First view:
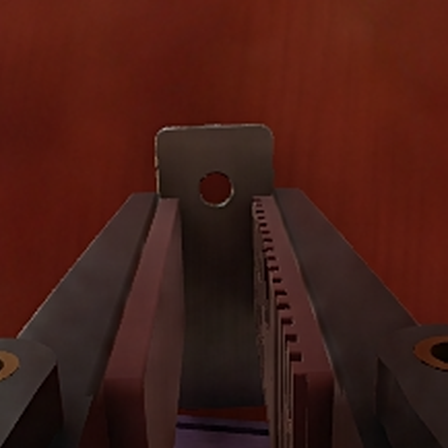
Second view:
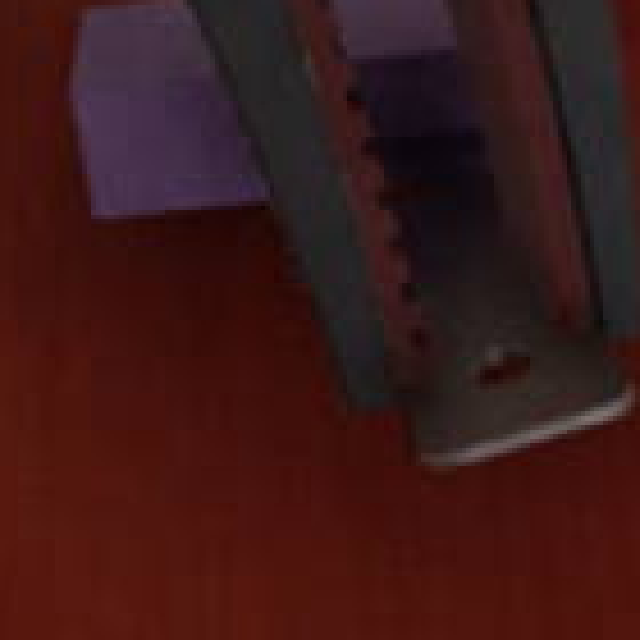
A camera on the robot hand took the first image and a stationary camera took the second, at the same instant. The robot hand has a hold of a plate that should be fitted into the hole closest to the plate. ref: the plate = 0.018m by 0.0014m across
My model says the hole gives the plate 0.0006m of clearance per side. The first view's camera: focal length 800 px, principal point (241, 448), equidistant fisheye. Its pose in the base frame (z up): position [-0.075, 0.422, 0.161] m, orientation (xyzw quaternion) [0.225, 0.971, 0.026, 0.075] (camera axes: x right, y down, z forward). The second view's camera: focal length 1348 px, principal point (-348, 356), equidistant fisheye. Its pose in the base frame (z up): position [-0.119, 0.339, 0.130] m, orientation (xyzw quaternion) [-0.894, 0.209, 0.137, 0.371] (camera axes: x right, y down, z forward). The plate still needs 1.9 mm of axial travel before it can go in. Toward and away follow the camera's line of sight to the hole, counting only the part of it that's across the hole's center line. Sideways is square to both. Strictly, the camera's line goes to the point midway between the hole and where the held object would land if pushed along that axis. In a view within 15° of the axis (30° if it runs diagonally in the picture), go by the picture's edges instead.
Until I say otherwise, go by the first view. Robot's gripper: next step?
Swing the plate's rear end 3° right and 4° away from the camera, pivoting on its leading end. Turn it 12° clockwise, as seen from its rear end. Move the plate 0.5 mm right and 5.1 mm towards the camera. Then push it straight in.
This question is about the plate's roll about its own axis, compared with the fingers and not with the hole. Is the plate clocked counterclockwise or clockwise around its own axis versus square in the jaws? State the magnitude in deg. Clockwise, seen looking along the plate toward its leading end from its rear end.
2° counterclockwise
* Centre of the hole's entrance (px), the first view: (226, 429)
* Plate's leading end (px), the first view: (223, 407)
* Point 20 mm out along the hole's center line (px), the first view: (229, 313)
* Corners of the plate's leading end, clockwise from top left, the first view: (173, 408), (273, 403), (274, 406), (173, 411)
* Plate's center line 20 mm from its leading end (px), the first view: (219, 297)
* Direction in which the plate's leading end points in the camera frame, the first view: [0.03, 0.87, 0.49]
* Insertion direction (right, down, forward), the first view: [-0.02, 0.91, 0.42]
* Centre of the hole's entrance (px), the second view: (403, 148)
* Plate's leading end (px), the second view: (421, 197)
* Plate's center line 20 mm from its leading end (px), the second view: (460, 277)
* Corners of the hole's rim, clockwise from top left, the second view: (314, 145), (490, 127), (491, 150), (316, 169)
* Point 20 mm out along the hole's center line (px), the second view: (434, 238)
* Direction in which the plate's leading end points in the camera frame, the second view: [0.33, -0.46, 0.82]
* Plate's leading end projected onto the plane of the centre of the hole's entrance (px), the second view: (418, 189)
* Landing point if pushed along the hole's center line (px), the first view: (223, 417)
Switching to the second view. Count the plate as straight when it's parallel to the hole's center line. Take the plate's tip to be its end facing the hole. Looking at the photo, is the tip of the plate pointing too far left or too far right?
It's pointing too far left.
